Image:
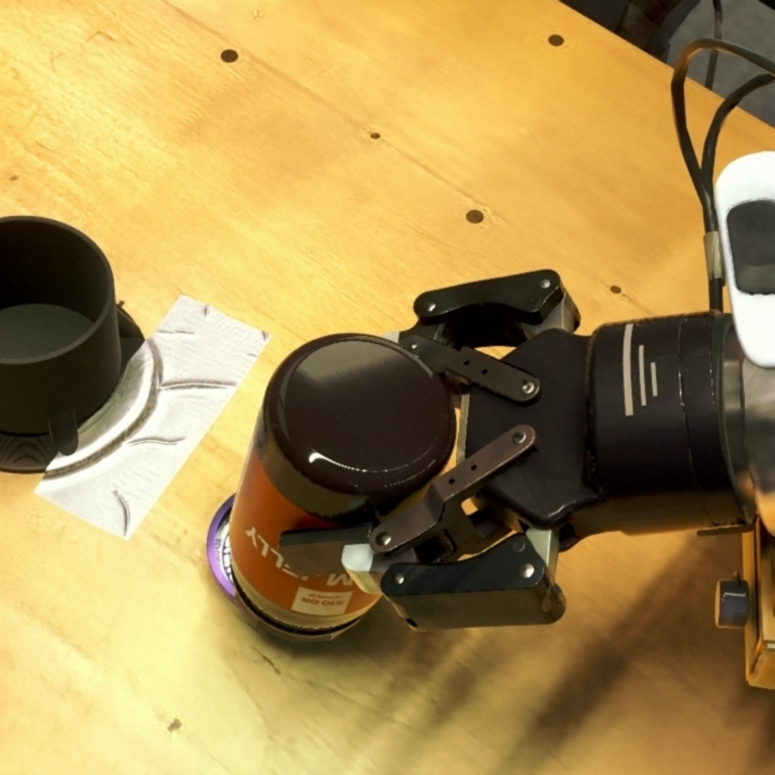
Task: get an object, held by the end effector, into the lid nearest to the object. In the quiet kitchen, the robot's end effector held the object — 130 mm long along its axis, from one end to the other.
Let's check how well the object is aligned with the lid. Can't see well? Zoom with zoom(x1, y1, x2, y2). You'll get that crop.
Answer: zoom(10, 300, 470, 760)
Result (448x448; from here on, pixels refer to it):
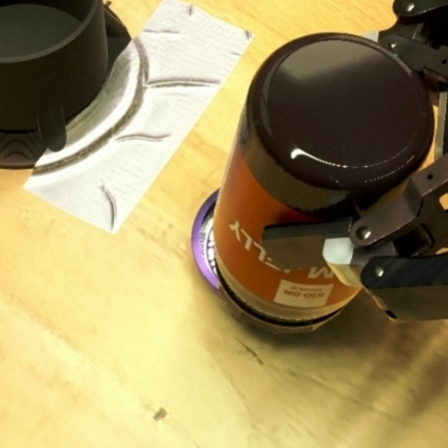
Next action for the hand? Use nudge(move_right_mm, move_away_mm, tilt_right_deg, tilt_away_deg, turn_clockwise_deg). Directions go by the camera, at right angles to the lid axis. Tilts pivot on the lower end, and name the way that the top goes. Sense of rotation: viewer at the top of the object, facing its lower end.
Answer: nudge(-7.6, 19.2, -8, -2, 0)
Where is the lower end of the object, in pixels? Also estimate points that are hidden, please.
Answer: (283, 272)
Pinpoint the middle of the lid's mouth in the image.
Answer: (268, 238)
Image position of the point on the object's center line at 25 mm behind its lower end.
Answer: (294, 243)
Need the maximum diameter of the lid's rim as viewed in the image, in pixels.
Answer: 137
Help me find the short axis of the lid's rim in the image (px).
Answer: 118
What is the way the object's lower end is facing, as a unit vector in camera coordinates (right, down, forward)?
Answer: [-0.22, 0.57, 0.80]
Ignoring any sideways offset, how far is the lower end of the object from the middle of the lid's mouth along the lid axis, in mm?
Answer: 6 mm
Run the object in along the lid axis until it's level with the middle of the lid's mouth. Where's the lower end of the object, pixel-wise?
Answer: (283, 278)
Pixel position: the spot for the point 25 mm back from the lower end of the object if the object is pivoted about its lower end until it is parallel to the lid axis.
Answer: (285, 243)
